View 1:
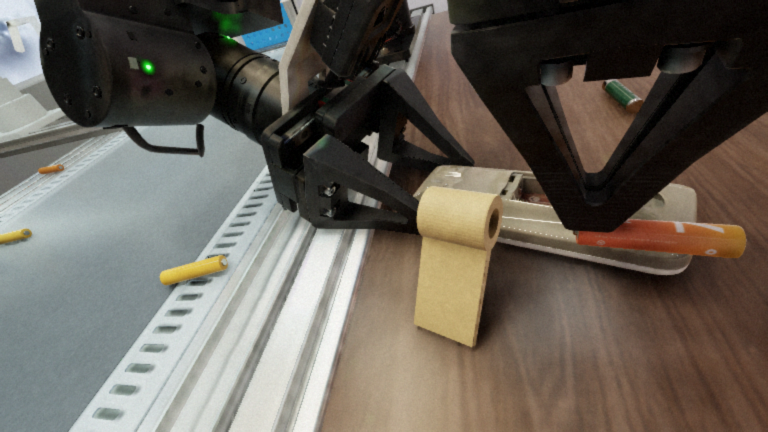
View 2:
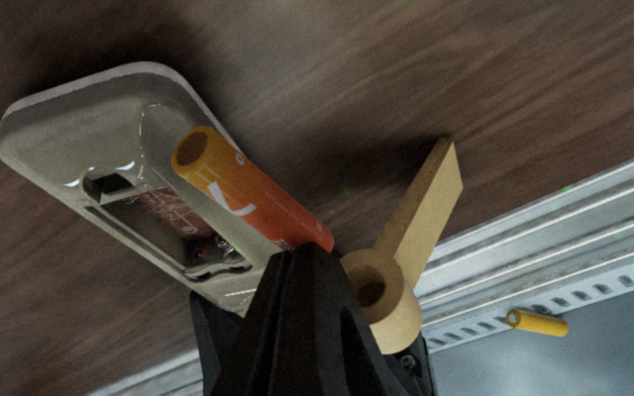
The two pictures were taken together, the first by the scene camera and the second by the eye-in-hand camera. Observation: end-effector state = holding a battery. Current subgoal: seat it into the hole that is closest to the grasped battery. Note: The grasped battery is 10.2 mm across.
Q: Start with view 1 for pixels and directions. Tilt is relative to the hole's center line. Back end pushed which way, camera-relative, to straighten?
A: Toward the camera.
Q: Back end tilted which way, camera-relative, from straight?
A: Away from the camera.
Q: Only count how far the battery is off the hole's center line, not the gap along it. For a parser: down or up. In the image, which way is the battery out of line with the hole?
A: up
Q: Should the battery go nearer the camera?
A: Yes
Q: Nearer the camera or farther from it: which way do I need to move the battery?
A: Nearer the camera.
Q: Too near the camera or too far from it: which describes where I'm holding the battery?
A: Too far from it.
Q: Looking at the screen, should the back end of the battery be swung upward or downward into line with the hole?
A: downward
